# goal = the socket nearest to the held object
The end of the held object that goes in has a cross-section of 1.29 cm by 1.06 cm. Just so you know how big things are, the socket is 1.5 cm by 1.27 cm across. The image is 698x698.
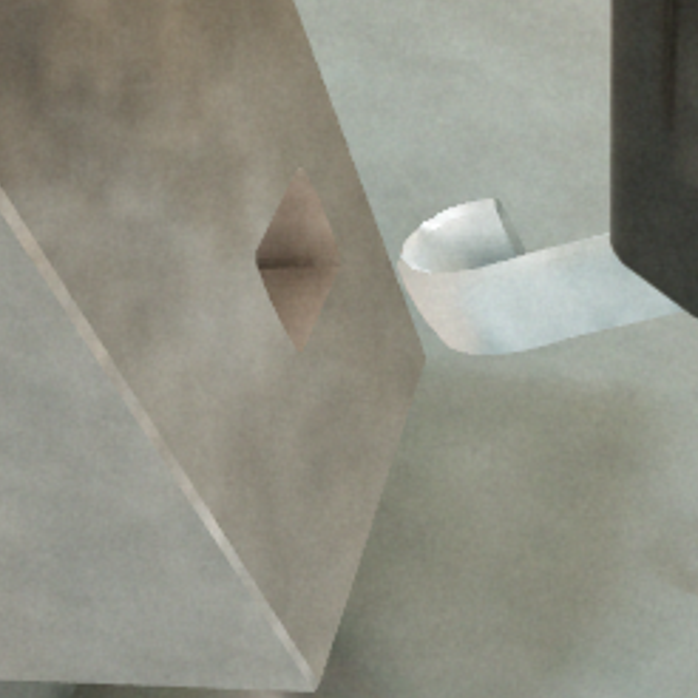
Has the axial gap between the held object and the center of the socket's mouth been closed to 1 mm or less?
no
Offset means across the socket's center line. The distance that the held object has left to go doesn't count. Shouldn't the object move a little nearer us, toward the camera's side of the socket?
Yes
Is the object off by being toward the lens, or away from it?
Away from the lens, 3.0 mm.
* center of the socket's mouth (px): [300, 259]
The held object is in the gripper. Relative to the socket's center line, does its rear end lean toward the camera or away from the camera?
toward
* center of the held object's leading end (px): [417, 292]
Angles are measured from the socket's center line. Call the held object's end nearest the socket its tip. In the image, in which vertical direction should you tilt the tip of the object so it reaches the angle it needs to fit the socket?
Up
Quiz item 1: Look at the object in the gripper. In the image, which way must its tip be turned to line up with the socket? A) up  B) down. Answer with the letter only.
A
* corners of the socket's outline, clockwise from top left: [302, 159], [343, 258], [299, 360], [250, 260]
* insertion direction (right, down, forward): [-0.98, 0.01, 0.18]
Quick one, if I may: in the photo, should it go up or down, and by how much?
Up, 3.6 mm
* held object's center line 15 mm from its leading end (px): [560, 258]
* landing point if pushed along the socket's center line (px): [316, 295]
